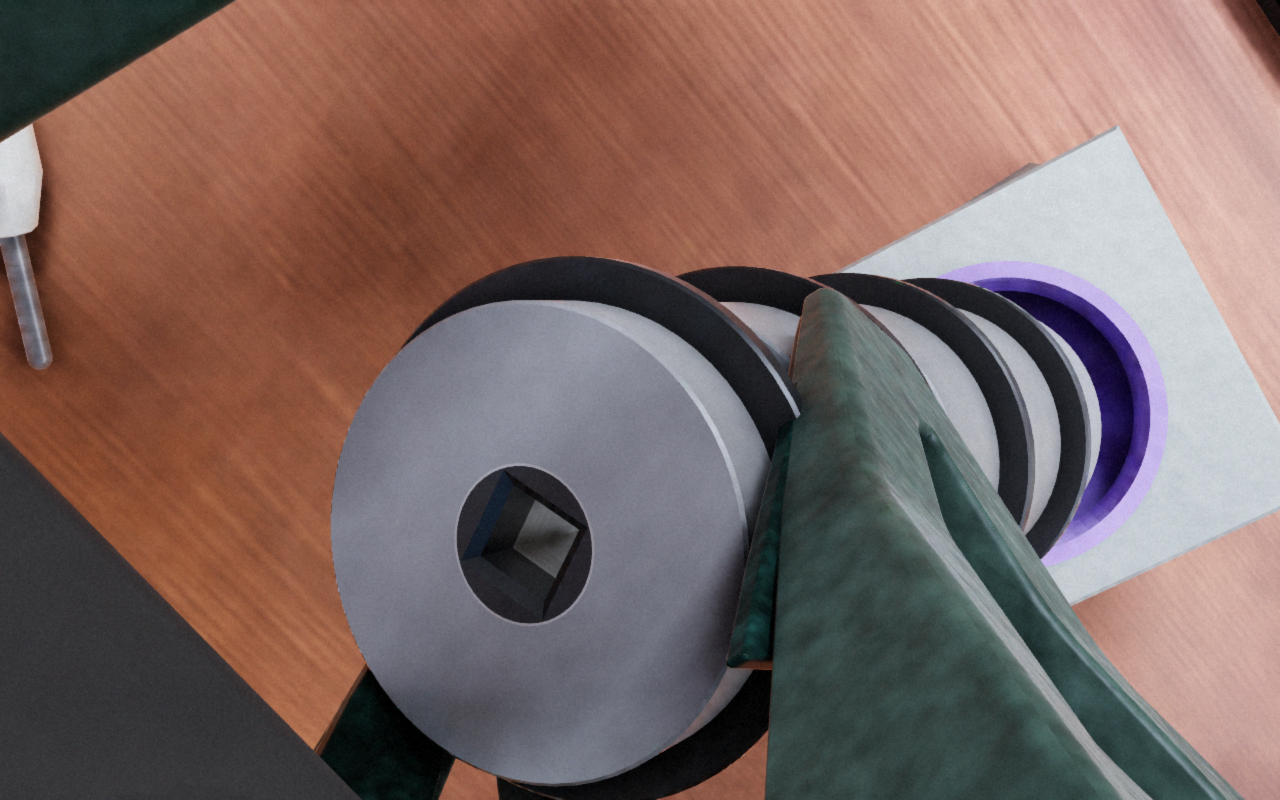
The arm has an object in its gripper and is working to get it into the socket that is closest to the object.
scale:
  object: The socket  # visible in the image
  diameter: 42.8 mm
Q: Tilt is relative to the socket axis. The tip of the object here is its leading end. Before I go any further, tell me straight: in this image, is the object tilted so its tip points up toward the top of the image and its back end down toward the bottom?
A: Yes
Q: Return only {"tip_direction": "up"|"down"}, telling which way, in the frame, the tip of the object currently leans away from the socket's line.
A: {"tip_direction": "up"}
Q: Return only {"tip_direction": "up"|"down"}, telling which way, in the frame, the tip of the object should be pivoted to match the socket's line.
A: {"tip_direction": "down"}
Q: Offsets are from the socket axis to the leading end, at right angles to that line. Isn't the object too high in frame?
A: No
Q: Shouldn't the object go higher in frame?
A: Yes
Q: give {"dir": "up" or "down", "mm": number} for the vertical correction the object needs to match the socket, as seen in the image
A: {"dir": "up", "mm": 1.6}
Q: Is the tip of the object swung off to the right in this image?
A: Yes.
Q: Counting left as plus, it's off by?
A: 4.3 mm
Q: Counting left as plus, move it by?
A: -4.3 mm
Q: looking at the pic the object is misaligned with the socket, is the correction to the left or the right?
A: to the right
